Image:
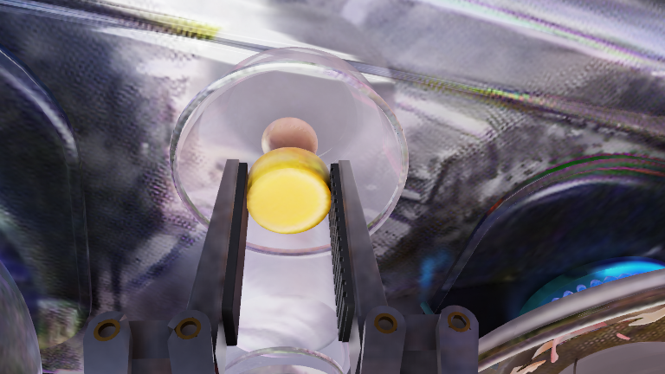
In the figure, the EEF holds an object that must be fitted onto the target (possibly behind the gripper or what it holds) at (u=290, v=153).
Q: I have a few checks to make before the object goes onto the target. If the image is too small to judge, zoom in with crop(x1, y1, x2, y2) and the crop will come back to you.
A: crop(220, 80, 360, 220)
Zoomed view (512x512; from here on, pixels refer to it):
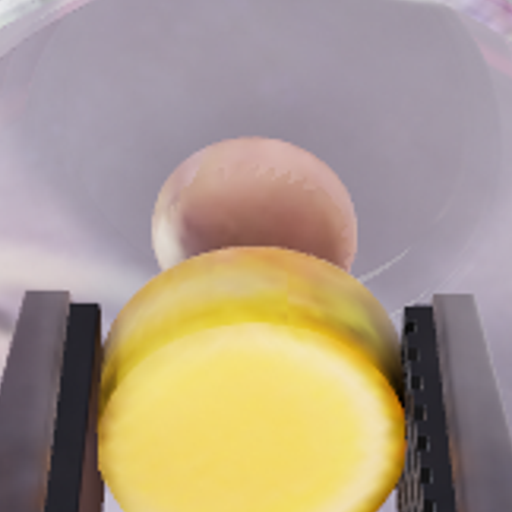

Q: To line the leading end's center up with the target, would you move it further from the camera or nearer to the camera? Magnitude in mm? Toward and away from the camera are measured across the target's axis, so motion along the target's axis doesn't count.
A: 0 mm

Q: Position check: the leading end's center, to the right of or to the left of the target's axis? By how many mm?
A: 0 mm

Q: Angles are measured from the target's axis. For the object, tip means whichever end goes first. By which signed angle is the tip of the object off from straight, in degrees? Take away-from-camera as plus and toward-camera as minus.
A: +3°
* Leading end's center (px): (252, 368)
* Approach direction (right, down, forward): [-0.05, -0.62, 0.78]
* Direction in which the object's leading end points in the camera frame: [-0.06, -0.58, 0.81]
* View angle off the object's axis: 35°
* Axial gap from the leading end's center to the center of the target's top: 19 mm
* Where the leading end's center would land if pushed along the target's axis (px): (256, 266)
